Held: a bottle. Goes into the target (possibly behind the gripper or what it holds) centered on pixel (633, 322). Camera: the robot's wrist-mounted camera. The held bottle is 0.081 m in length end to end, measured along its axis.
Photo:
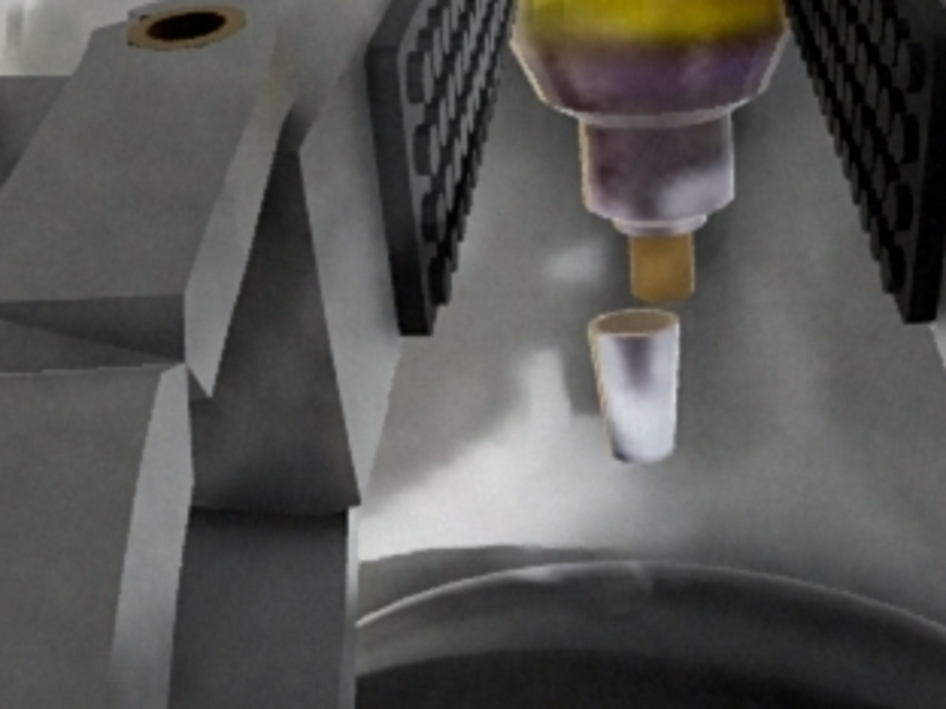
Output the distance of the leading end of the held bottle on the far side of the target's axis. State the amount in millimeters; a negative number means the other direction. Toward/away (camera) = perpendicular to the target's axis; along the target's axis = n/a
5.1
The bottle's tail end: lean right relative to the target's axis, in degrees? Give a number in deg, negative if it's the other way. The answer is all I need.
1
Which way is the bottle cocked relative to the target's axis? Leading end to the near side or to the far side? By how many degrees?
far side, 7°
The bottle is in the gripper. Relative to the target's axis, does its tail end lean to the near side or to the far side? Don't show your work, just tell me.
near side
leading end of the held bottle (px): (663, 290)
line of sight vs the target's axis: 73°
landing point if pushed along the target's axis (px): (664, 308)
